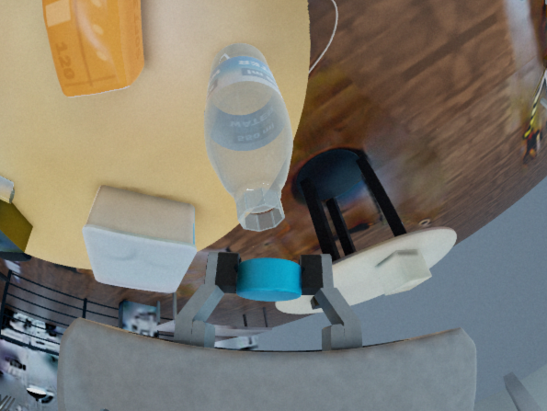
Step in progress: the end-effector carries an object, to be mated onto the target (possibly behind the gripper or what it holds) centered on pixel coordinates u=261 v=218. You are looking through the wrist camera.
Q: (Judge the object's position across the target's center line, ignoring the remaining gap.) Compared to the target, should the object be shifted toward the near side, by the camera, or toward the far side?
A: Toward the near side, 4.1 mm.
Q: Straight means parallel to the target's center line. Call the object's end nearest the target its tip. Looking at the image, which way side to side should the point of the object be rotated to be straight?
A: Left
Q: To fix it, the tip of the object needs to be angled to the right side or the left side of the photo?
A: It needs to be angled to the left side.
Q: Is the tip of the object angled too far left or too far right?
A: Too far right
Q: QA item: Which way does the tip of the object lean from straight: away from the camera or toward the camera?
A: The tip leans 5° toward the camera.
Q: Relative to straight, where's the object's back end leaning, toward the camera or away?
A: It's leaning away from the camera.
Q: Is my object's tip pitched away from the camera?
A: No.
